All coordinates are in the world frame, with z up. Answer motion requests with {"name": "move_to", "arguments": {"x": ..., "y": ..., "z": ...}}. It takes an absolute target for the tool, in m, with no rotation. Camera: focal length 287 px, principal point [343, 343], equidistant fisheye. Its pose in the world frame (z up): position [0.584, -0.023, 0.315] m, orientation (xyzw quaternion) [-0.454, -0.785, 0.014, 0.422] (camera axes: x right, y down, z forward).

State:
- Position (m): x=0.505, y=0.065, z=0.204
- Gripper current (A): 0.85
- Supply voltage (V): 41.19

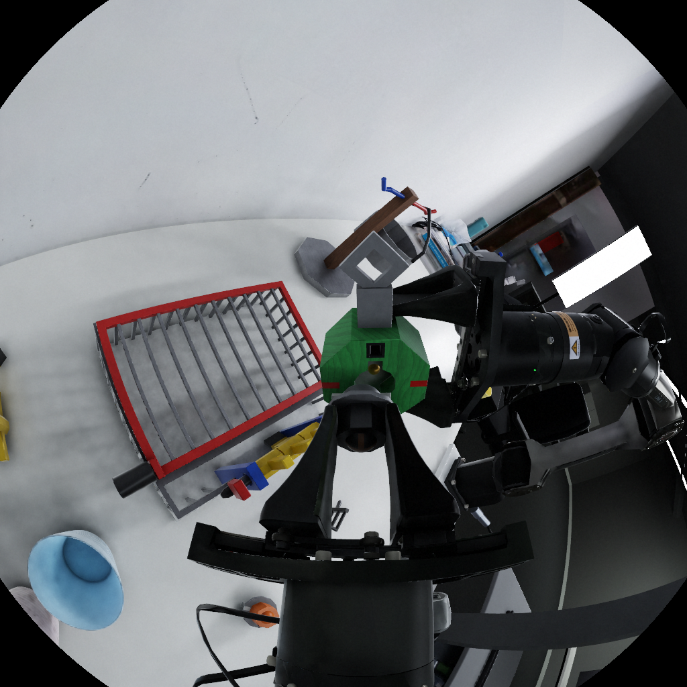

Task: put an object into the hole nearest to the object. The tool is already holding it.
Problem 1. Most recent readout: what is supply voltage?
41.19 V
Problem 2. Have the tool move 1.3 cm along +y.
{"name": "move_to", "arguments": {"x": 0.505, "y": 0.078, "z": 0.204}}
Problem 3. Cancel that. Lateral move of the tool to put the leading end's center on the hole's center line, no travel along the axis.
{"name": "move_to", "arguments": {"x": 0.503, "y": 0.069, "z": 0.211}}
